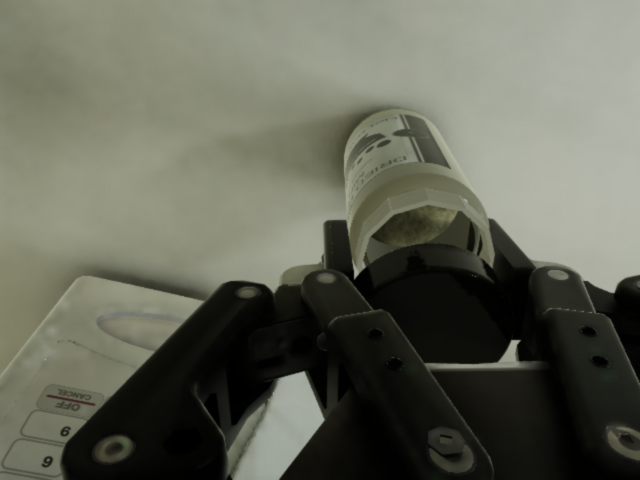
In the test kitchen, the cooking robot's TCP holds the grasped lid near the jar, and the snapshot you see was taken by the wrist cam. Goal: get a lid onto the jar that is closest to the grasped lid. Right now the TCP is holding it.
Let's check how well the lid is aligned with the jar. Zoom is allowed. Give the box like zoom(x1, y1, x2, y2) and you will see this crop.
zoom(310, 100, 600, 390)
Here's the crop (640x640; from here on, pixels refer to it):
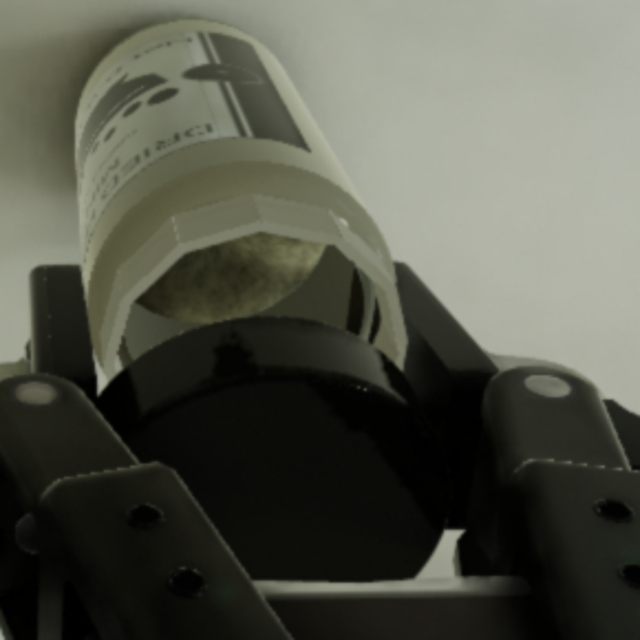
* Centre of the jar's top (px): [255, 360]
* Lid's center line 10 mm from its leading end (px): [262, 515]
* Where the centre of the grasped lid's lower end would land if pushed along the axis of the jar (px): [239, 433]
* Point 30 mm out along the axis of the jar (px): [300, 507]

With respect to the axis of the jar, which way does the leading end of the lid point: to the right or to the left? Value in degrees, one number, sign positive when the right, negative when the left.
-1

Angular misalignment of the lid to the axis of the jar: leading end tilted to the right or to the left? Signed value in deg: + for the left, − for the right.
1

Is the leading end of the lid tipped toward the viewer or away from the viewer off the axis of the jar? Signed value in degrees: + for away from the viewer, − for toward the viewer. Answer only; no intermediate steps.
-4

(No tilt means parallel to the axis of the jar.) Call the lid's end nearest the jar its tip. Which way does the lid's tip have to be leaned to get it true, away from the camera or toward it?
Away

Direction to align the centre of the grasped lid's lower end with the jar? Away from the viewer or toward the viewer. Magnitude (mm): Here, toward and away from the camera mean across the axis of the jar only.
10.4 mm toward

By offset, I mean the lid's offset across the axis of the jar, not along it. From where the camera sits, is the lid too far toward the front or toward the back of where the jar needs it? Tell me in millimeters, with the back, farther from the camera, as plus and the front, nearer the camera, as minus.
+10.4 mm
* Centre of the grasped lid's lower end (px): [246, 461]
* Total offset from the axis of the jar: 11.3 mm
